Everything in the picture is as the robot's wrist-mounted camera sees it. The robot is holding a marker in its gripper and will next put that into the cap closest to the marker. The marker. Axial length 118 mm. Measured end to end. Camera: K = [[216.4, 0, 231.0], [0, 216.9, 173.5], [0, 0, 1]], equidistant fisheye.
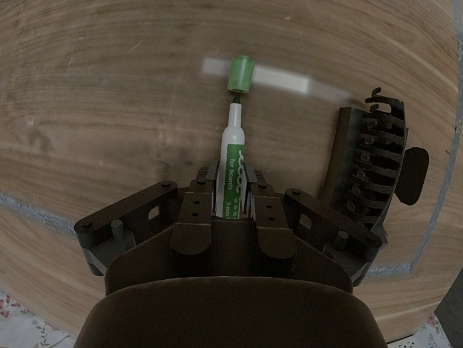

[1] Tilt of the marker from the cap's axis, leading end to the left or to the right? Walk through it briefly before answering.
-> Leading end at (237, 95)
50 mm back along its center line: (232, 164)
If it were straight, that would be at (225, 162)
The difference has a component of 7.2 px to the right
At about 1.38 px/mm, that's 7.2 / 1.38 = 5.2 mm
Its back end leans asin(5.2 / 50) = 6° that way, so its leading end points to the left
Answer: Left
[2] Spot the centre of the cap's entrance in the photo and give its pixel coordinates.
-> (237, 90)
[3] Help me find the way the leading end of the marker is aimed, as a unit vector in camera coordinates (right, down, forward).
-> [0.07, -0.98, -0.17]
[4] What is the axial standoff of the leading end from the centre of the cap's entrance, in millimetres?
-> 3.7
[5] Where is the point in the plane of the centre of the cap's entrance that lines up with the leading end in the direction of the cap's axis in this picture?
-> (238, 90)
